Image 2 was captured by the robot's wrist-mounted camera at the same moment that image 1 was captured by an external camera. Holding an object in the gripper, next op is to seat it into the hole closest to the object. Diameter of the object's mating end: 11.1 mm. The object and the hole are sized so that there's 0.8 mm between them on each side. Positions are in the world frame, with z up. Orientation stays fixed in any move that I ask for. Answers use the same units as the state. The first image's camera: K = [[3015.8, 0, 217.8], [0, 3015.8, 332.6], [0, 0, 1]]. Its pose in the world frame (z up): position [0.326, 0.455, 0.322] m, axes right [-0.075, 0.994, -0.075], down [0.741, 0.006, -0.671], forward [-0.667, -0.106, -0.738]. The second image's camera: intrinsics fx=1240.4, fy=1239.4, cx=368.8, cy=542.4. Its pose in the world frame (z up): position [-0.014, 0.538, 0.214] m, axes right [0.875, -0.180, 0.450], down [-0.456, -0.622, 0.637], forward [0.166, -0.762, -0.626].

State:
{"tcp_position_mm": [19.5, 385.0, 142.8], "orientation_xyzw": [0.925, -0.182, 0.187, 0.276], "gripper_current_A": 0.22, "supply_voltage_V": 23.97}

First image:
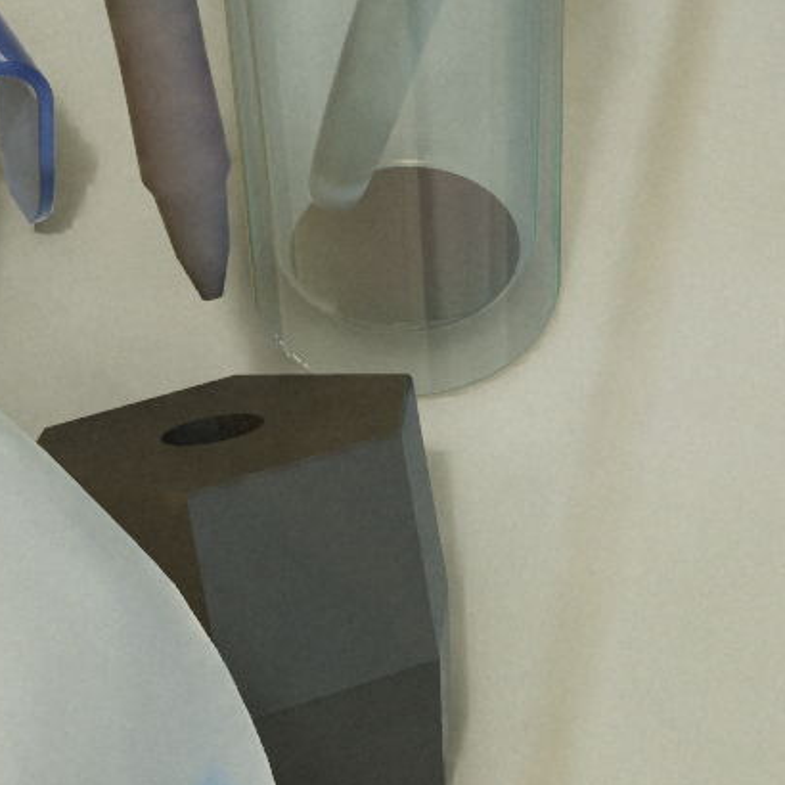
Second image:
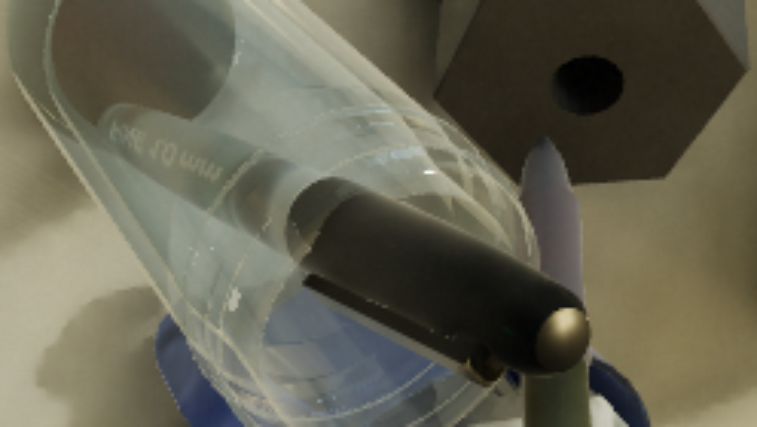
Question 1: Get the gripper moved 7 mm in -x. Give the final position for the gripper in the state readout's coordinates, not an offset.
[12.5, 385.0, 142.8]

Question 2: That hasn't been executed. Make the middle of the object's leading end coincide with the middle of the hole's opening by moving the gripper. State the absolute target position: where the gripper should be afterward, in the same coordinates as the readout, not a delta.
[33.8, 385.5, 134.7]
